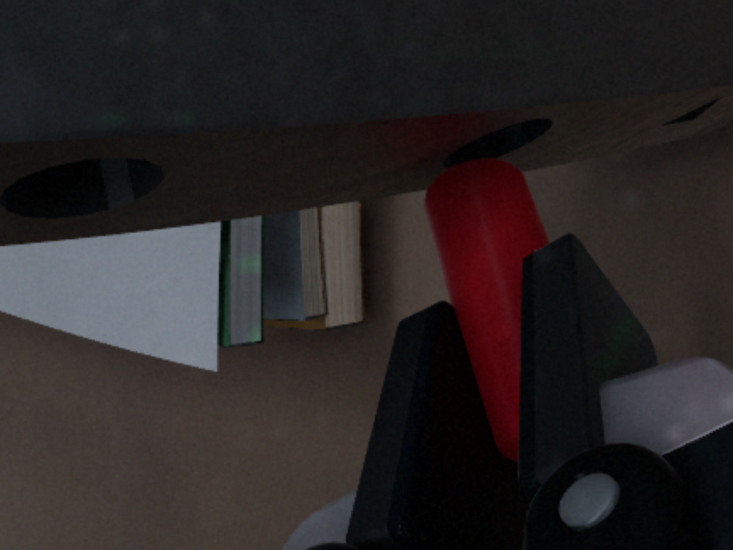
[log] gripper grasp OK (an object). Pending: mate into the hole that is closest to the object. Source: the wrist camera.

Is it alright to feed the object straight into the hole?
No. Tilt the object's tail end 2 degrees to the right and 24 degrees further from the camera, pivoting on its leading end. Move the object 5.8 mm to the right. Then push it straight in.
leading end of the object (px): (472, 186)
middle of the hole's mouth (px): (498, 144)
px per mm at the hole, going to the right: 6.8
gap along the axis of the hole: 4.4 mm
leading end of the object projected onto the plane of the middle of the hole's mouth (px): (461, 158)
